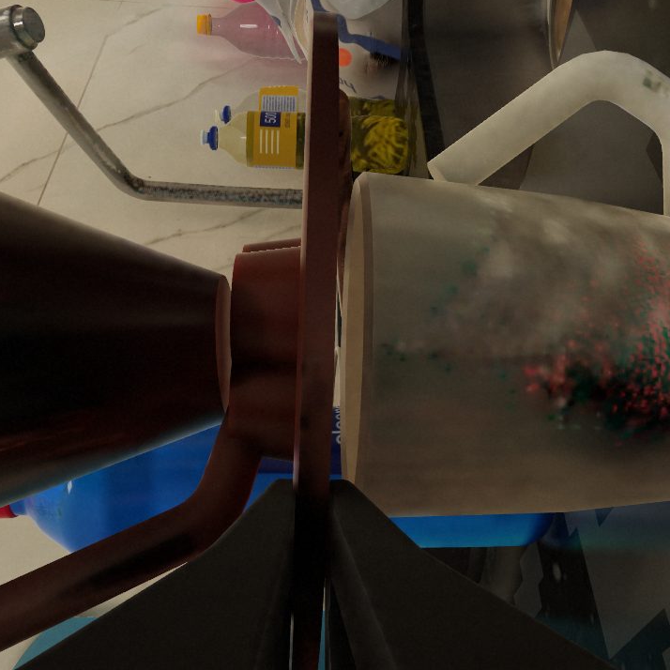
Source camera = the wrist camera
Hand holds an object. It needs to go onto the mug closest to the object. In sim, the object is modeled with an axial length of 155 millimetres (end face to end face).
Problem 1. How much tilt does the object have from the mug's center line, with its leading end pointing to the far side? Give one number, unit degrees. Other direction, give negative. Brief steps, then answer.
If it were straight, the object would be seen about 88° from end-on
It's seen about 88° from end-on
Its rear end leans 88 - 88 = 0°
Final answer: 0
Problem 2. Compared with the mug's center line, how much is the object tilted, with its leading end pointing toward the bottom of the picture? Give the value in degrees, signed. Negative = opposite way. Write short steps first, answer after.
Leading end at (320, 344)
50 mm back along its center line: (84, 337)
If it were straight, that would be at (84, 337)
The difference has a component of 0.9 px toward the top of the picture
At about 4.73 px/mm, that's 0.9 / 4.73 = 0.2 mm
Its rear end leans asin(0.2 / 50) = 0° that way
Final answer: 0
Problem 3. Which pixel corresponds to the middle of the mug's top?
(350, 343)
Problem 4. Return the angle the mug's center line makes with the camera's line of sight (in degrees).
86°
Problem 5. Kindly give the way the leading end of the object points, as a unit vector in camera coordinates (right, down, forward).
[1.00, 0.03, 0.07]
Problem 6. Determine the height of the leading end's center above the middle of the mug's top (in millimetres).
8.3 mm
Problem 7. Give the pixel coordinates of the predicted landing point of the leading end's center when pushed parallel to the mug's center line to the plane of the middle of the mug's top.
(358, 345)
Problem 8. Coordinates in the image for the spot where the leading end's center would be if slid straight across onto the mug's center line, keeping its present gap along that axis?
(317, 342)
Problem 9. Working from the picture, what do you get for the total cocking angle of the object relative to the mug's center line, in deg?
0°
